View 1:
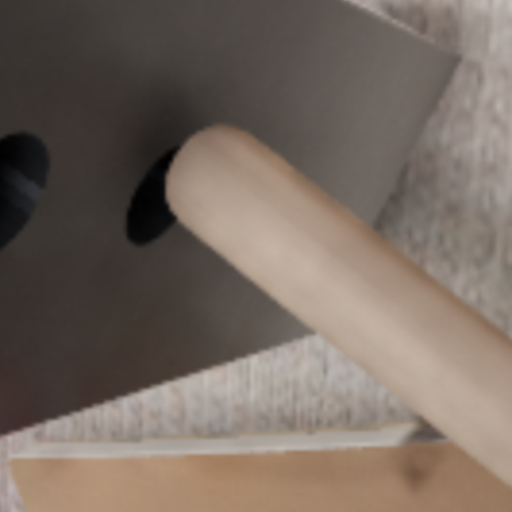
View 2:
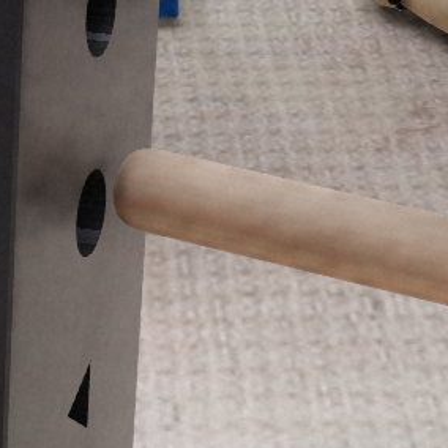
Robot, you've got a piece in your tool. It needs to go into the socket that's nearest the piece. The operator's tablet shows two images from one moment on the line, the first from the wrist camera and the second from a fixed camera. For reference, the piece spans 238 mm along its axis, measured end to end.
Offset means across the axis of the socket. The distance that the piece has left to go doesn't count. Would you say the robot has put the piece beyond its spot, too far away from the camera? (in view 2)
Yes
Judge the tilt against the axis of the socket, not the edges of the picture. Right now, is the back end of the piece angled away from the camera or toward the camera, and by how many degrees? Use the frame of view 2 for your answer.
Toward the camera, 5 degrees
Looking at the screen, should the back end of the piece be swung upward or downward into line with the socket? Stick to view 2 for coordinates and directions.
upward
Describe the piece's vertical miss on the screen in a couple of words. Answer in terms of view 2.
Too far up
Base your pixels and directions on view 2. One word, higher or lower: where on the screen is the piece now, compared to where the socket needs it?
higher
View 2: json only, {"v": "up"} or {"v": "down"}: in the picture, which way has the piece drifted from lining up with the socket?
{"v": "up"}
